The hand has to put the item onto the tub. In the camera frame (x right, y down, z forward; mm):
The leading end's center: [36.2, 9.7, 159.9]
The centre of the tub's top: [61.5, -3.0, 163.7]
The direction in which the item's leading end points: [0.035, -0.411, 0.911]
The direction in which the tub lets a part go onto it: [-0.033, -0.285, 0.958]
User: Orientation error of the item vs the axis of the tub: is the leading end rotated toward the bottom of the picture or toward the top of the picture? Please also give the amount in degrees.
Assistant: up, 8°
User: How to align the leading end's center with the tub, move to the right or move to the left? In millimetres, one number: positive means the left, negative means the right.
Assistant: -25.5
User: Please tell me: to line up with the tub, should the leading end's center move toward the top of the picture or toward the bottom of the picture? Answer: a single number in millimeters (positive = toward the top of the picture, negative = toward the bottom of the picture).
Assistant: 11.0
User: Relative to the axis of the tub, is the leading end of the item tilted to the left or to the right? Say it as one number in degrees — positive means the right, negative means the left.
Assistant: 4
